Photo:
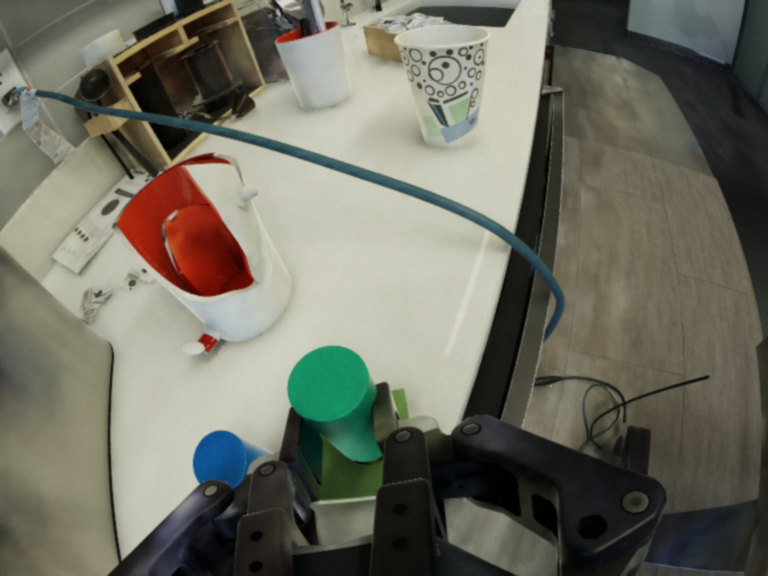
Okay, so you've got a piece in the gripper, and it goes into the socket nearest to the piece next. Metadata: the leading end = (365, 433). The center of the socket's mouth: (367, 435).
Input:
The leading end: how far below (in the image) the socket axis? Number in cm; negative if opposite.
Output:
+0.03
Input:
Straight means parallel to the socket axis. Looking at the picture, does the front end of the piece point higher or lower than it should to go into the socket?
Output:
lower
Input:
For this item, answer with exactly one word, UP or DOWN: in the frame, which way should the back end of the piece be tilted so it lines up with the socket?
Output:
DOWN
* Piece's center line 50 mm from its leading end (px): (335, 393)
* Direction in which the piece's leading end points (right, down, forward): [0.18, 0.64, 0.75]
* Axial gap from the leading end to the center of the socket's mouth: 0.60 cm
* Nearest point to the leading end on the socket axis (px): (365, 432)
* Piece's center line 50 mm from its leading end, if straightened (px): (335, 402)
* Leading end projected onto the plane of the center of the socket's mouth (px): (367, 435)
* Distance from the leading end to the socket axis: 0.03 cm
